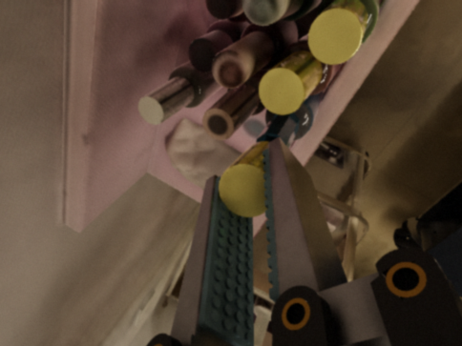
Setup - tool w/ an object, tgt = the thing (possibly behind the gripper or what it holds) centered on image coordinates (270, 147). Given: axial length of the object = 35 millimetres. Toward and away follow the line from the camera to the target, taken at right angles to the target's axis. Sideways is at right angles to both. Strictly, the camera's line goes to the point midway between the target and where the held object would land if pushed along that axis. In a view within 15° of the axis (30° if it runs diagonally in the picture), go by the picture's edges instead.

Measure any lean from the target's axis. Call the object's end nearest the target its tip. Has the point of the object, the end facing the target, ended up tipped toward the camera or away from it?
Away from it

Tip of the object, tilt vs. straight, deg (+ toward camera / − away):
-14°

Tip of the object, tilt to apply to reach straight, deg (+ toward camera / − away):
14°

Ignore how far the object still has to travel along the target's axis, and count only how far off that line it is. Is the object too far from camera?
No

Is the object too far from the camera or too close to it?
Too close to the camera, by 1.8 mm.

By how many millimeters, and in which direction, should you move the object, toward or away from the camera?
1.8 mm away from the camera

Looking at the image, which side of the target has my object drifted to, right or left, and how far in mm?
Right, 1.7 mm

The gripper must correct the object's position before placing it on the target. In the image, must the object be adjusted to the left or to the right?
To the left

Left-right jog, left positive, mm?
1.7 mm
